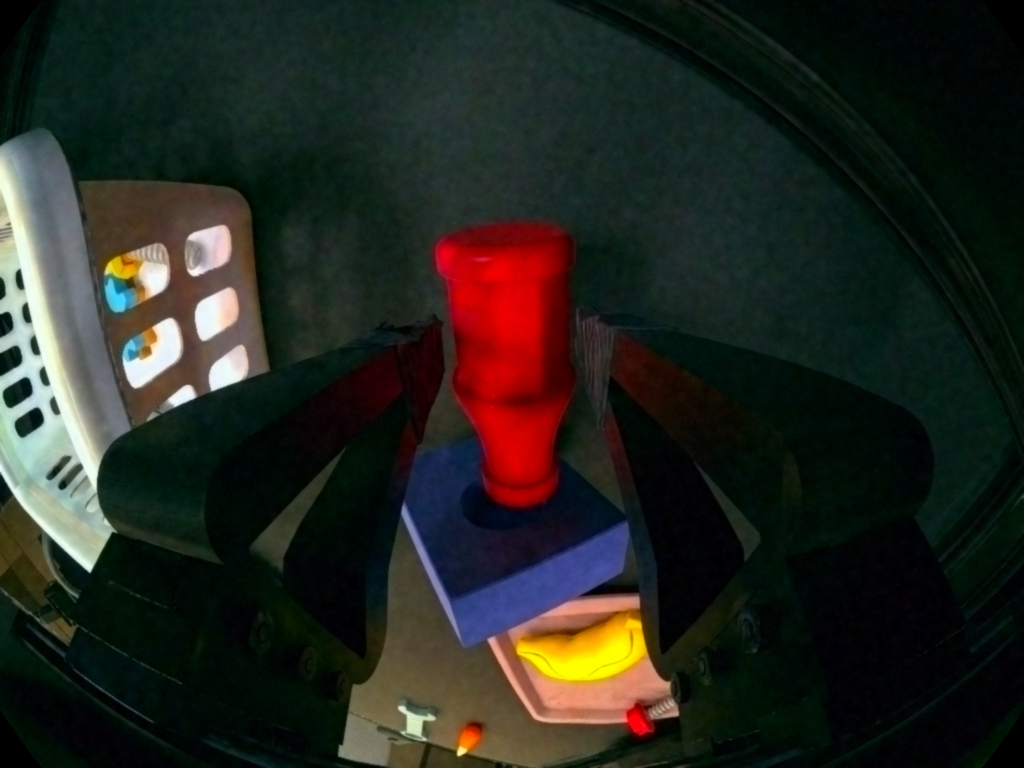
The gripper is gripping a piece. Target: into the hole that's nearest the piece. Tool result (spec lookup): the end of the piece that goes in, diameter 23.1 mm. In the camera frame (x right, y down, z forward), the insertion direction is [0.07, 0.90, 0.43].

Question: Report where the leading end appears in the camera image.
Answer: (521, 482)
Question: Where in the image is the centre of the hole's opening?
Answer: (502, 499)
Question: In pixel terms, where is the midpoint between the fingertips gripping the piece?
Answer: (510, 325)
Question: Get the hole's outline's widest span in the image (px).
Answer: 87 px
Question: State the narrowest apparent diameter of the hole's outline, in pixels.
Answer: 56 px
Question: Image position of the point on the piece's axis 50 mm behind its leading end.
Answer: (511, 334)
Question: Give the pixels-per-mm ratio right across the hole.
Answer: 3.1
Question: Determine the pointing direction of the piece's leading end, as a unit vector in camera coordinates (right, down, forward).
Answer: [0.06, 0.86, 0.51]
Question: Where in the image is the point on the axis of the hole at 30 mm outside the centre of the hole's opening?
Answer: (494, 419)
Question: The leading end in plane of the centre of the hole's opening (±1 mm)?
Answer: No
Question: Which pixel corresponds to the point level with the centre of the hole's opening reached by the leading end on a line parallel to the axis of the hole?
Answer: (522, 498)
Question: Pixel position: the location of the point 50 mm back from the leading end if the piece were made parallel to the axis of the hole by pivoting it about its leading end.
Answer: (510, 328)
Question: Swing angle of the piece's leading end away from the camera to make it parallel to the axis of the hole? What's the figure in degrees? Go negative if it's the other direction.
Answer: -5
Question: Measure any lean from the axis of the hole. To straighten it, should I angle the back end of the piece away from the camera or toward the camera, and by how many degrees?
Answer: Away from the camera, 5 degrees
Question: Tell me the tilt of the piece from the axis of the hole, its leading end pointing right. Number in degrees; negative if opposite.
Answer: 0
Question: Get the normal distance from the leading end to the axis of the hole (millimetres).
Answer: 6 mm
